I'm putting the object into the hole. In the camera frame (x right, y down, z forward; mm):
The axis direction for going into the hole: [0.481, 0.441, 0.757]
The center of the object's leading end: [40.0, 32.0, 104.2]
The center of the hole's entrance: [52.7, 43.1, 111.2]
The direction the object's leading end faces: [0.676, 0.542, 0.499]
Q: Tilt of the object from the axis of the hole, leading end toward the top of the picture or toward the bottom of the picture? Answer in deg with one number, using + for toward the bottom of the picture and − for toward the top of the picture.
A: 13
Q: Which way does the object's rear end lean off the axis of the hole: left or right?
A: left
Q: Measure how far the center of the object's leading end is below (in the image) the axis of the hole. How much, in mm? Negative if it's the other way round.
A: -6.0
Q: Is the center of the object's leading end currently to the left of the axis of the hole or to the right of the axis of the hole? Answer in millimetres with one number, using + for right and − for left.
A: -5.5
